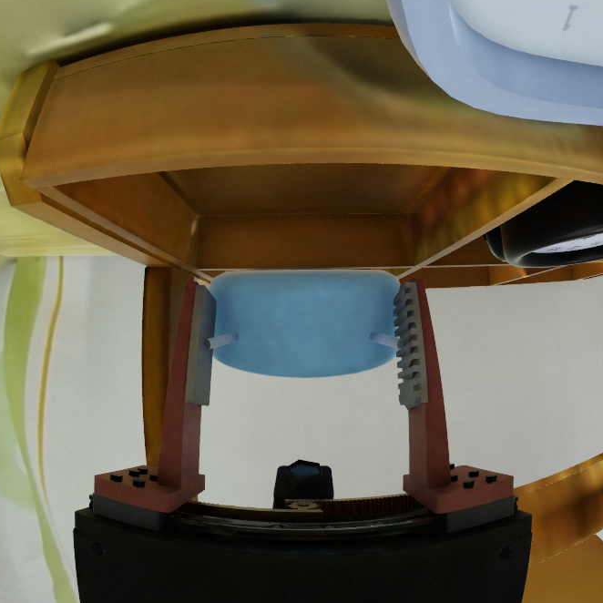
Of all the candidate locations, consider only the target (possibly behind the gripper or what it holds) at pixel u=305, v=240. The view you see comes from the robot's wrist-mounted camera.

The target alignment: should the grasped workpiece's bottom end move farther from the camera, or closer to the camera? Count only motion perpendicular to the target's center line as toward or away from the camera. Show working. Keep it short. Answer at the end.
Leading end at [304, 271], target at [305, 240]
Gap along the axis ≈ 6.3 mm
Pushed straight in, it lands at [304, 258]
Its miss has a component of 17.7 px farther from the camera
Scale that way ≈ 0.53 px/mm
Offset = 17.7 / 0.53 = 33.4 mm
Answer: closer
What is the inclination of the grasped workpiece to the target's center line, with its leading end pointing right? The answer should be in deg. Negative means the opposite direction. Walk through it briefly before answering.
Leading end at [304, 271]
30 mm back along its center line: [305, 336]
If it were straight, that would be at [305, 337]
The difference has a component of 0.3 px left
At about 2.19 px/mm, that's 0.3 / 2.19 = 0.1 mm
Its back end leans asin(0.1 / 30) = 0° that way
Answer: 0
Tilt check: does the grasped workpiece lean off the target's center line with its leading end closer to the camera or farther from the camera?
closer
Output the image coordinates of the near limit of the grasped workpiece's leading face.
[304, 269]
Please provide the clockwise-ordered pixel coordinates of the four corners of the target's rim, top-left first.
[49, 184], [560, 180], [413, 266], [192, 268]
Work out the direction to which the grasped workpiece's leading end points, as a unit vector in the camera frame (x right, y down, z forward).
[-0.01, -1.00, 0.07]
